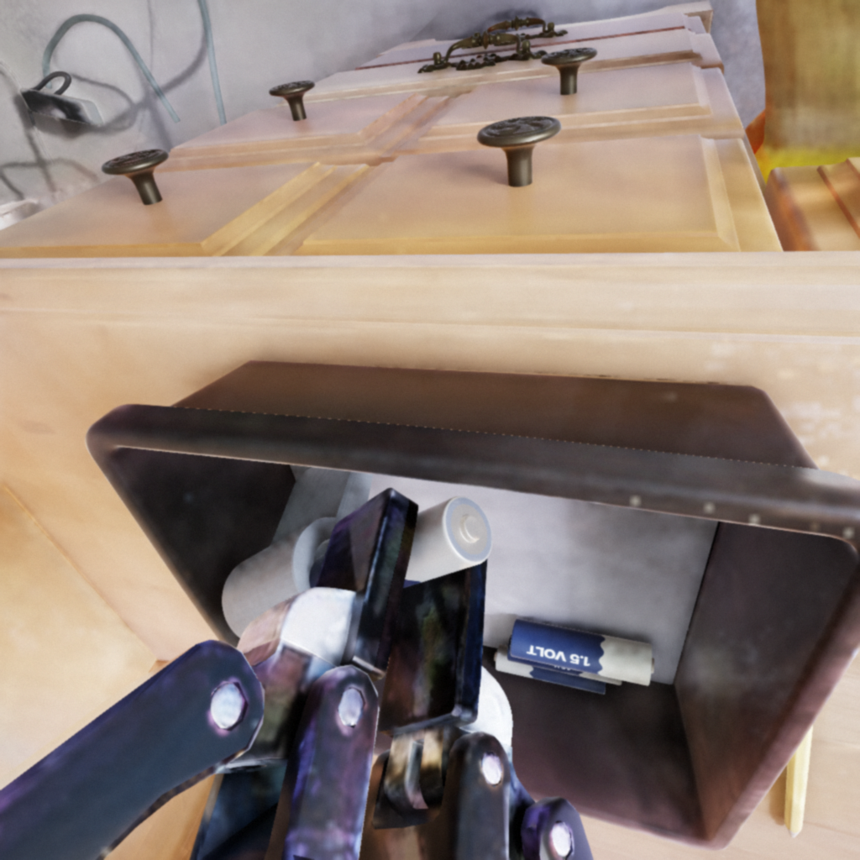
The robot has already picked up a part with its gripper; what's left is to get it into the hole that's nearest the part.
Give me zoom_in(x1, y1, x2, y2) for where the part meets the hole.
zoom_in(230, 470, 470, 710)
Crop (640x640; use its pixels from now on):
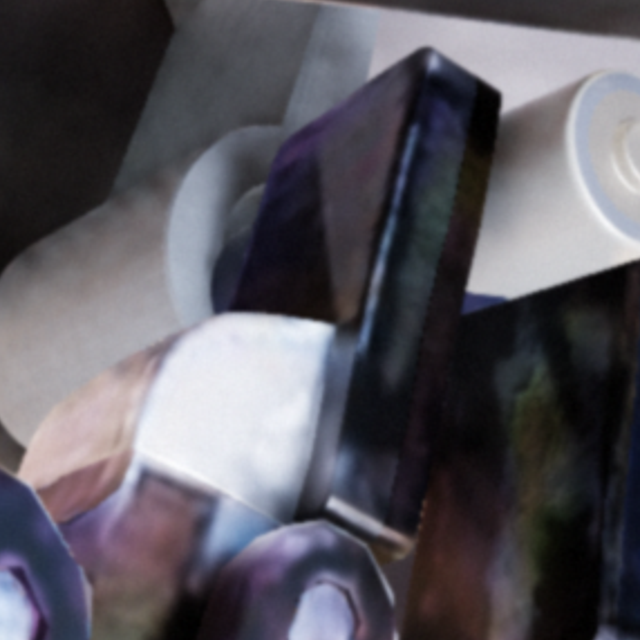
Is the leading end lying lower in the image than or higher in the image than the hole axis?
lower
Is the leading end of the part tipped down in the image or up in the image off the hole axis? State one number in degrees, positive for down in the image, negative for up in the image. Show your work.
Leading end at [271, 295]
30 mm back along its center line: [473, 219]
If it were straight, that would be at [469, 211]
The difference has a component of 8.7 px down in the image
At about 12.26 px/mm, that's 8.7 / 12.26 = 0.7 mm
Its back end leans asin(0.7 / 30) = 1° that way, so its leading end points up in the image
Answer: -1
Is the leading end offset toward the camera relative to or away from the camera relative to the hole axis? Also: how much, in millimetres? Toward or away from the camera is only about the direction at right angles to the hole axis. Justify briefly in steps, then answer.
Leading end at [271, 295], hole at [289, 256]
Gap along the axis ≈ 0.9 mm
Pushed straight in, it lands at [266, 297]
Its miss has a component of 35.7 px toward the camera
Scale that way ≈ 8.62 px/mm
Offset = 35.7 / 8.62 = 4.1 mm
Answer: toward, 4.1 mm
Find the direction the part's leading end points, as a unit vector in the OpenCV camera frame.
[-0.67, 0.38, 0.64]
